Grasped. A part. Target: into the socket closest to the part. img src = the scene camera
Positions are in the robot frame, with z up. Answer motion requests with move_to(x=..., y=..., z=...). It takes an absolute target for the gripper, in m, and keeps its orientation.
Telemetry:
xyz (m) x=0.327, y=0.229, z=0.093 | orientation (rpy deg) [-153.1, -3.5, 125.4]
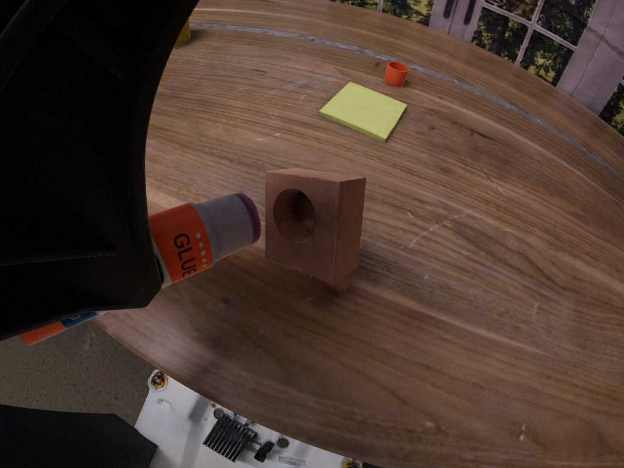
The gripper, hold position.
move_to(x=0.327, y=0.229, z=0.093)
